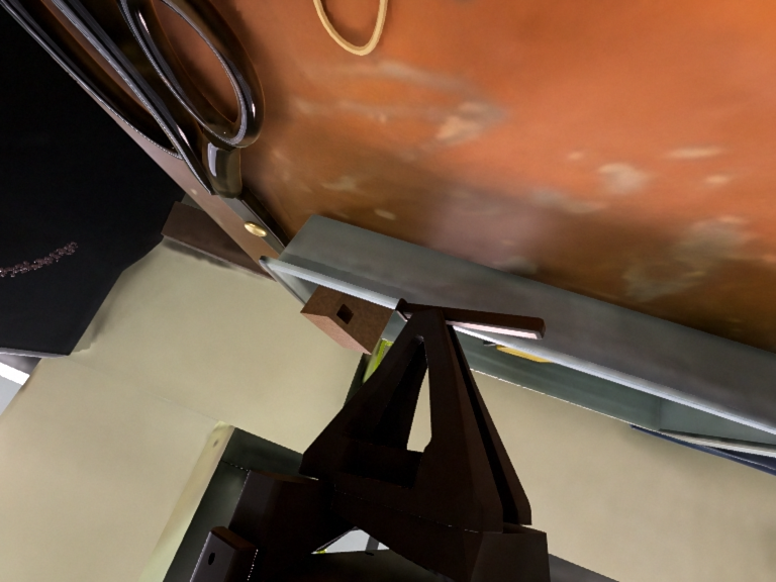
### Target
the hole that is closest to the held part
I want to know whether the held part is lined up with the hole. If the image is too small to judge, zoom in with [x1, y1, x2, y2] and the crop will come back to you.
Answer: [270, 230, 480, 440]
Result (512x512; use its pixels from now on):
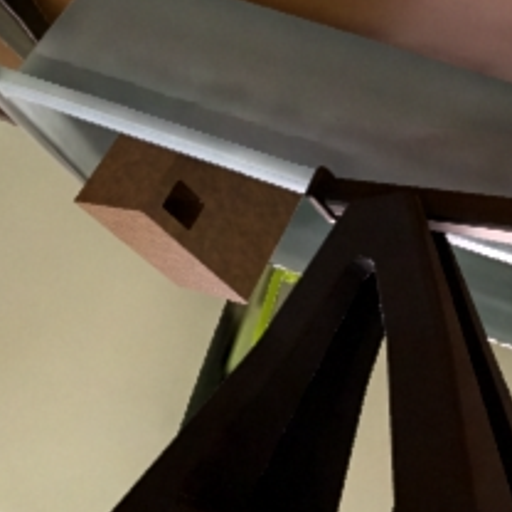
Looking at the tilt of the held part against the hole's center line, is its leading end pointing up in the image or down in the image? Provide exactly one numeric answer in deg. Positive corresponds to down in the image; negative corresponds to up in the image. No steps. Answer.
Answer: -2.0
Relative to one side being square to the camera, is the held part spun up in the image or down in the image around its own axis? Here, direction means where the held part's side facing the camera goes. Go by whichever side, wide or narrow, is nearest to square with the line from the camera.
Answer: Up
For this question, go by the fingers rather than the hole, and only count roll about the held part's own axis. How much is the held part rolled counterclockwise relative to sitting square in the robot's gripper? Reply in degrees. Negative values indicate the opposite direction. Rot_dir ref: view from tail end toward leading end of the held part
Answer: -5.5
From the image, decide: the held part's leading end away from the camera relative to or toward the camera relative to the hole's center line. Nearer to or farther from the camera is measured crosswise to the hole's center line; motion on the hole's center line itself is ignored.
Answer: Toward
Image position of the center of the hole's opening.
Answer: [184, 205]
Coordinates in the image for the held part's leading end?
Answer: [322, 193]
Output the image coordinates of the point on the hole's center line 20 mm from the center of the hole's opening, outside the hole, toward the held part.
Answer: [233, 211]
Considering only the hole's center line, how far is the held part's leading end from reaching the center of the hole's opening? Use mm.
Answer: 54.8 mm
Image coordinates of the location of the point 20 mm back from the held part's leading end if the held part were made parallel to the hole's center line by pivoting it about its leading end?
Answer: [400, 201]
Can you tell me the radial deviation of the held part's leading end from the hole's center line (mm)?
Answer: 9.5
